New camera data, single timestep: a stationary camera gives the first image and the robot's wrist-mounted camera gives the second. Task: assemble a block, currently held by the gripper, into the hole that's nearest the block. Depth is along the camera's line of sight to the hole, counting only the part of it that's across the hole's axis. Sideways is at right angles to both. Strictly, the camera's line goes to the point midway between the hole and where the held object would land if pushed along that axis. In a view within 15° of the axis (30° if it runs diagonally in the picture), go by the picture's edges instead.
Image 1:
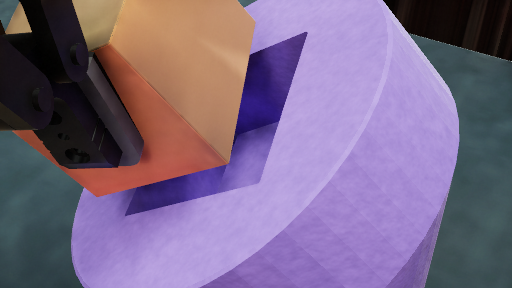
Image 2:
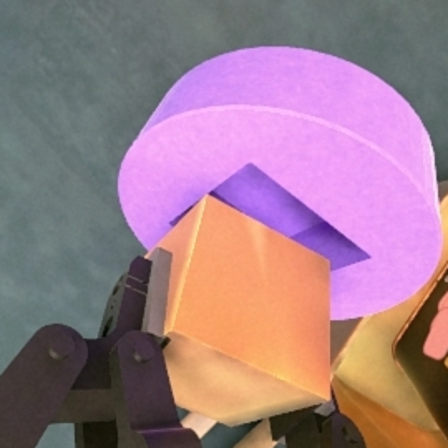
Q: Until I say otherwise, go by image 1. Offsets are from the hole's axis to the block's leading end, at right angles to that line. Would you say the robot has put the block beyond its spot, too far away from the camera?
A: Yes
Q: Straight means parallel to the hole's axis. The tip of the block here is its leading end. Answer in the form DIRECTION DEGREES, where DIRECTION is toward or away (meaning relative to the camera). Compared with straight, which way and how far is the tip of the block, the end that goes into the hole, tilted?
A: away 8
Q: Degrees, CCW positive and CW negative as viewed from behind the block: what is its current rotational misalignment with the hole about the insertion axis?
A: 4°
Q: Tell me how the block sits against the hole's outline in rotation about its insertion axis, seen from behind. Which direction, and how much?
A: Counterclockwise, 4 degrees
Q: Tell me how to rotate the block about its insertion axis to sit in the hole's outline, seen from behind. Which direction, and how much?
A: Clockwise, 4 degrees
